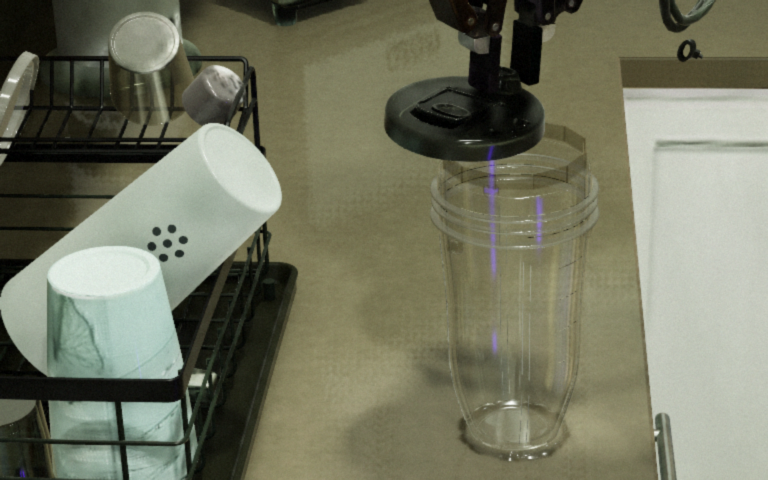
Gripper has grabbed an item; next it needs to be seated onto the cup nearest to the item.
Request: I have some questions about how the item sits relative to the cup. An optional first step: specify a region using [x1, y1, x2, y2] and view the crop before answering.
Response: [260, 0, 680, 420]
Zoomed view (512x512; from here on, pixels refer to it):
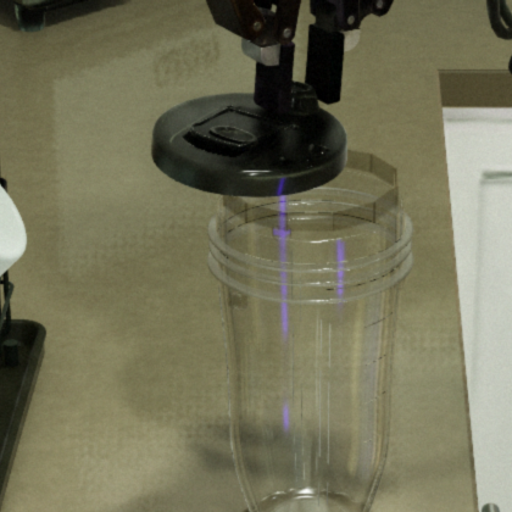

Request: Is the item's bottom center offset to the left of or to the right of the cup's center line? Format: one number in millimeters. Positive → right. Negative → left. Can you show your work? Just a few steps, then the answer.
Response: Bottom at [248, 154], cup at [310, 177]
Gap along the axis ≈ 9.9 mm
Pushed straight on, it lands at [249, 173]
Its miss has a component of 60.9 px left
Scale that way ≈ 2.01 px/mm
Offset = 60.9 / 2.01 = 30.3 mm
Answer: -30.3

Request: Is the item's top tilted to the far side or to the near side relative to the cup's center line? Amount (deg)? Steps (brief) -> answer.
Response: If it were straight, the item would be seen about 68° from end-on
It's seen about 65° from end-on
Its top leans 68 - 65 = 3° to the near side, so its bottom points to the far side
Answer: 3° to the near side

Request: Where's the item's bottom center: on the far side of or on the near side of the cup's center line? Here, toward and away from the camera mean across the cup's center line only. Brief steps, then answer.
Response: Bottom at [248, 154], cup at [310, 177]
Gap along the axis ≈ 9.9 mm
Pushed straight on, it lands at [249, 173]
Its miss has a component of 5.3 px to the far side
Scale that way ≈ 0.77 px/mm
Offset = 5.3 / 0.77 = 6.9 mm
Answer: Far side

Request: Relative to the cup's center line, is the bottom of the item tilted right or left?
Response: Left

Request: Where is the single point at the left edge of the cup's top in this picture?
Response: [221, 178]

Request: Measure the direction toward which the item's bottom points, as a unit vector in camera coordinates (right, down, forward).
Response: [-0.01, 0.88, 0.48]

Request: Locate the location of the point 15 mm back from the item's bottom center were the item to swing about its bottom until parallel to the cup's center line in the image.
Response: [248, 126]

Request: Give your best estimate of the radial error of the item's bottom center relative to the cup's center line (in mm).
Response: 31.1
